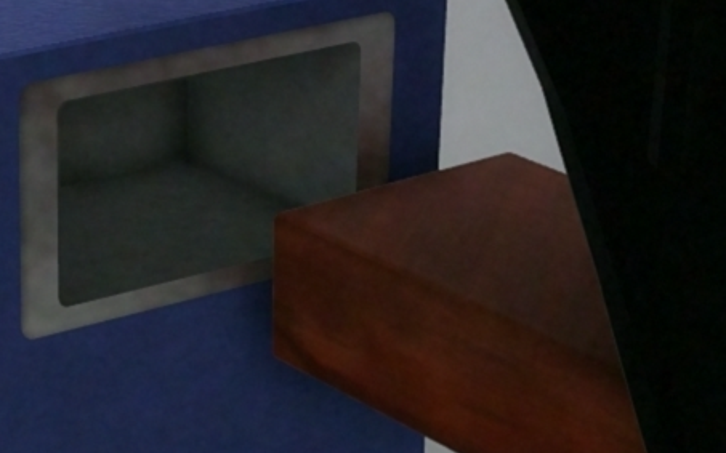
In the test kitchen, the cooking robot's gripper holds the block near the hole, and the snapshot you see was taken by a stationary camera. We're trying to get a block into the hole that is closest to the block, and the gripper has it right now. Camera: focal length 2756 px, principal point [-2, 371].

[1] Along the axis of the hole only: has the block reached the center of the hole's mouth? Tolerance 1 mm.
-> no
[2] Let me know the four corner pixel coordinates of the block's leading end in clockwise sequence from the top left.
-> [269, 211], [509, 148], [503, 288], [268, 358]
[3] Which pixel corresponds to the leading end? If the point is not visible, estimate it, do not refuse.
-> [390, 251]
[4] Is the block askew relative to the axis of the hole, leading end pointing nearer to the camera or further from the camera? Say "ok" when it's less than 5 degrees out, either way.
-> ok
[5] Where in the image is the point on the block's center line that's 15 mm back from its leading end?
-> [497, 299]
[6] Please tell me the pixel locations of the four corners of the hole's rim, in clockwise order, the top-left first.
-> [56, 102], [361, 39], [354, 236], [58, 309]
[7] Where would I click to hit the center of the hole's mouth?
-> [212, 172]
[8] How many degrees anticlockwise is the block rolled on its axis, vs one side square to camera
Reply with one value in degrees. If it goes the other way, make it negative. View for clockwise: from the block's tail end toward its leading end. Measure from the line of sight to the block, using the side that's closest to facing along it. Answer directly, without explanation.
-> 31.4
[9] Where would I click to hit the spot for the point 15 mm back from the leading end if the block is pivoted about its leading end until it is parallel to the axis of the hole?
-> [496, 300]
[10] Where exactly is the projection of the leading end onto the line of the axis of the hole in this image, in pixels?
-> [249, 189]
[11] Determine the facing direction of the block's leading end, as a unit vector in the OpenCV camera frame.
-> [-0.53, -0.33, 0.78]
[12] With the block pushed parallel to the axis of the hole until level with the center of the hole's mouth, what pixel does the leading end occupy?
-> [353, 234]
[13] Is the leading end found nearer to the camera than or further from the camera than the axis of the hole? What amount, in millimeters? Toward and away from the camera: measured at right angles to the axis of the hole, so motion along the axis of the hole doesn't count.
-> 19 mm further
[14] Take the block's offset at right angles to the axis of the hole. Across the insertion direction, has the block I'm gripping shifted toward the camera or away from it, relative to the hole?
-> It has shifted away from the camera.
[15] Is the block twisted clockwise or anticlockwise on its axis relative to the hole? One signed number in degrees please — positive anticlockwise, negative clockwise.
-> 1.2
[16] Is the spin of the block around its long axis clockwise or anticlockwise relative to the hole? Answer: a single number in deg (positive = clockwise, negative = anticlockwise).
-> -1.2
